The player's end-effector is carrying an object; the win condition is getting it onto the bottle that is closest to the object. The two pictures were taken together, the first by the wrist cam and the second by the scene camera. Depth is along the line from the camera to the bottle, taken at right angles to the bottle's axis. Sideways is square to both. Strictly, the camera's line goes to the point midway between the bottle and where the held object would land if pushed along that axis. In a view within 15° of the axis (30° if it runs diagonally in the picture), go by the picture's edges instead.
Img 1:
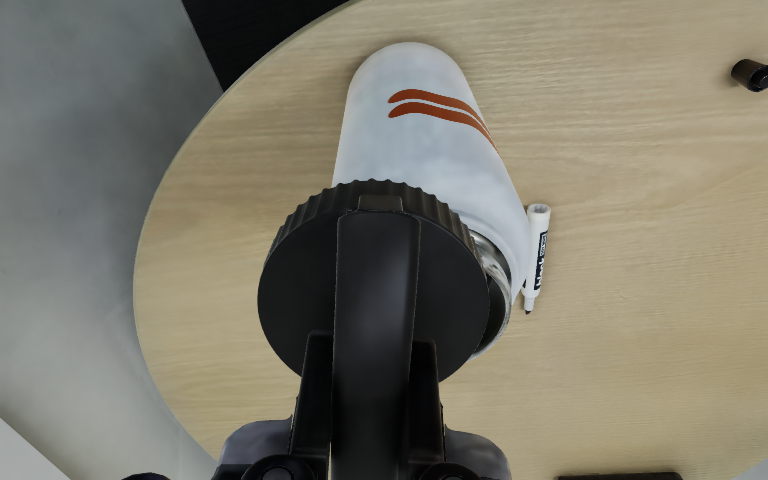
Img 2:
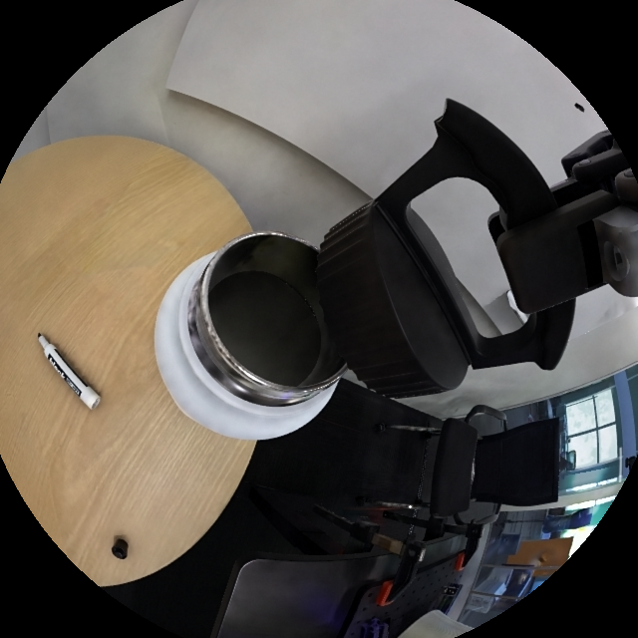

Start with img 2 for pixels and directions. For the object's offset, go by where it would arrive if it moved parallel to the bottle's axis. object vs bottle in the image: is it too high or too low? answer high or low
low
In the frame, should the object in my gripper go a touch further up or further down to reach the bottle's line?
up
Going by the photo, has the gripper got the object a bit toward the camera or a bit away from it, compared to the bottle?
A bit away from the camera, 28.2 mm.
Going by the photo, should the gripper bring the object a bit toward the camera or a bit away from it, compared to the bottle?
A bit toward the camera, 28.2 mm.
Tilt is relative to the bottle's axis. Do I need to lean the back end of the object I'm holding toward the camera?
Yes.
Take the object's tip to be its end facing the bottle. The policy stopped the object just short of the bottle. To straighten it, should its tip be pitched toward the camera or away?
Its tip should be pitched away from the camera.
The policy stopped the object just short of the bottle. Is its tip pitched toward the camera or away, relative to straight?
Its tip is pitched toward the camera.
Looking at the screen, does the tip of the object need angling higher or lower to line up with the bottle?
Lower
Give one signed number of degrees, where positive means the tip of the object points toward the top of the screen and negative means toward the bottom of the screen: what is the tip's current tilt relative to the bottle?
7
